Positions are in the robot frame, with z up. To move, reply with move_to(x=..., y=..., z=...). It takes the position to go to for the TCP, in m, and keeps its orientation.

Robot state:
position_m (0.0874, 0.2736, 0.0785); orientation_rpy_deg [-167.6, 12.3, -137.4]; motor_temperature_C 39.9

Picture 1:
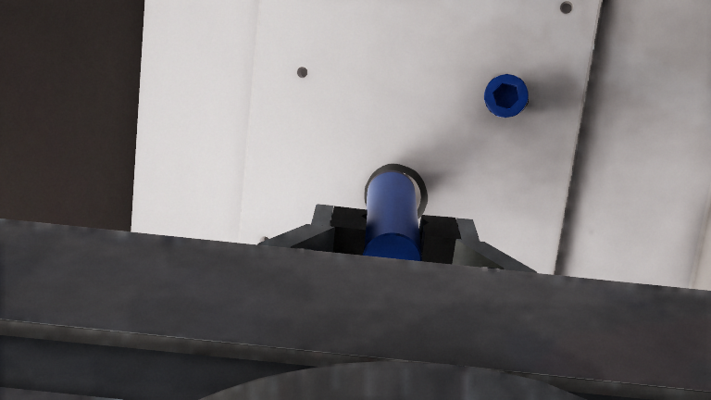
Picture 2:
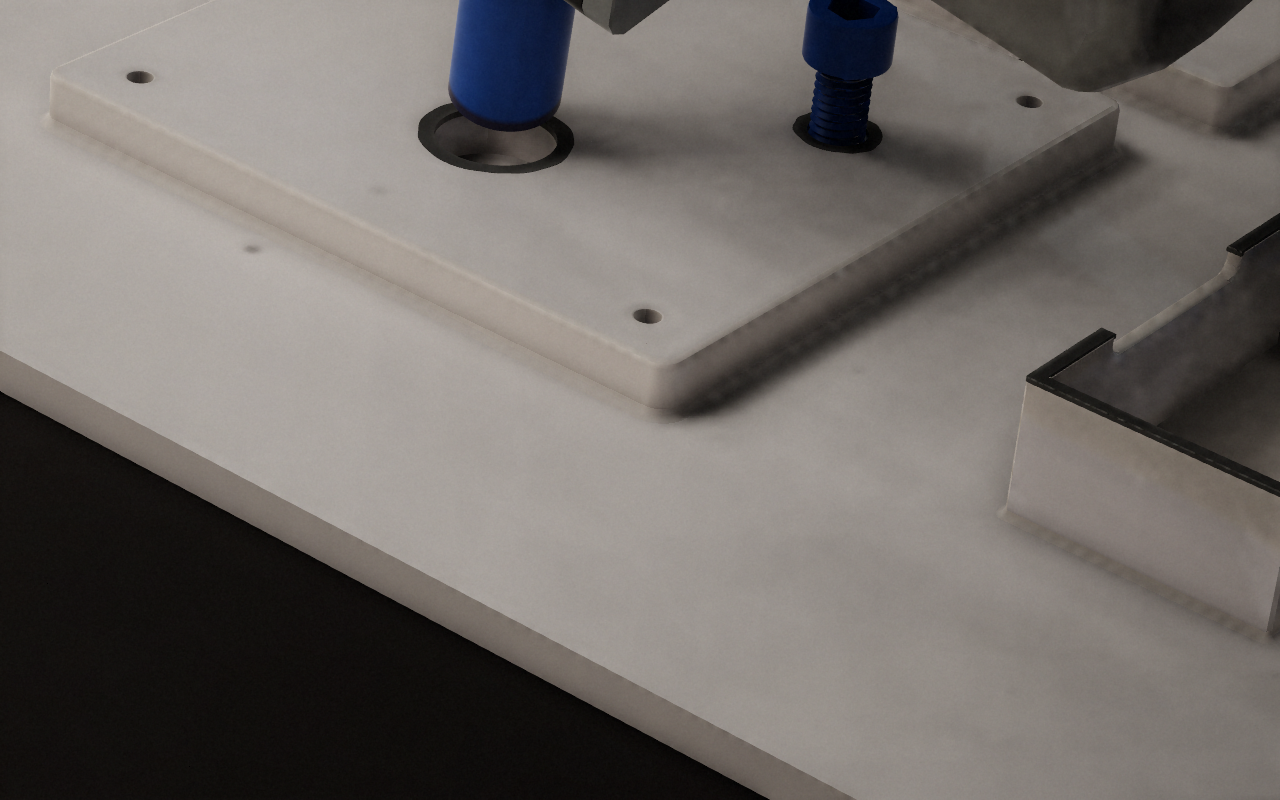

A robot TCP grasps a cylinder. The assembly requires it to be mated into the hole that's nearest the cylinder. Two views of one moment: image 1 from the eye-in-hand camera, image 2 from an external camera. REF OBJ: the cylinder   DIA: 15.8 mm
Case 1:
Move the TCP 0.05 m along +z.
move_to(x=0.0874, y=0.2736, z=0.1285)
